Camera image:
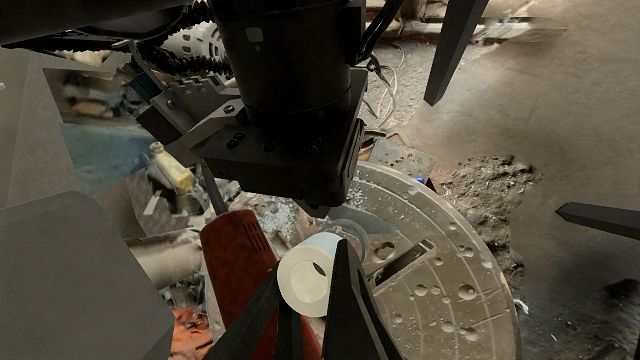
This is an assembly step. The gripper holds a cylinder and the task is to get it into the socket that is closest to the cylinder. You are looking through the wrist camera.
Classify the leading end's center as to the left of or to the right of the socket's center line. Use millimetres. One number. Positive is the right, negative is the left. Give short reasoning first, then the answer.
Leading end at [327, 260], socket at [338, 249]
Gap along the axis ≈ 33.2 mm
Pushed straight in, it lands at [341, 245]
Its miss has a component of 2.5 px to the right
Scale that way ≈ 1.32 px/mm
Offset = 2.5 / 1.32 = 1.9 mm
So: 1.9
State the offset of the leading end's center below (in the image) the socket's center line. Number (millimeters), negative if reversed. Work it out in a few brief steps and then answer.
Leading end at [327, 260], socket at [338, 249]
Gap along the axis ≈ 33.2 mm
Pushed straight in, it lands at [341, 245]
Its miss has a component of 4.0 px toward the top of the picture
Scale that way ≈ 1.35 px/mm
Offset = 4.0 / 1.35 = 3.0 mm
So: -3.0
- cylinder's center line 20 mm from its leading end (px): [316, 272]
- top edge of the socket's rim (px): [338, 225]
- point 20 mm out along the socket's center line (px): [330, 257]
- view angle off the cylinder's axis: 25 deg
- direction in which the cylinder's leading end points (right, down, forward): [0.32, 0.00, 0.95]
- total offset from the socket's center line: 3.5 mm
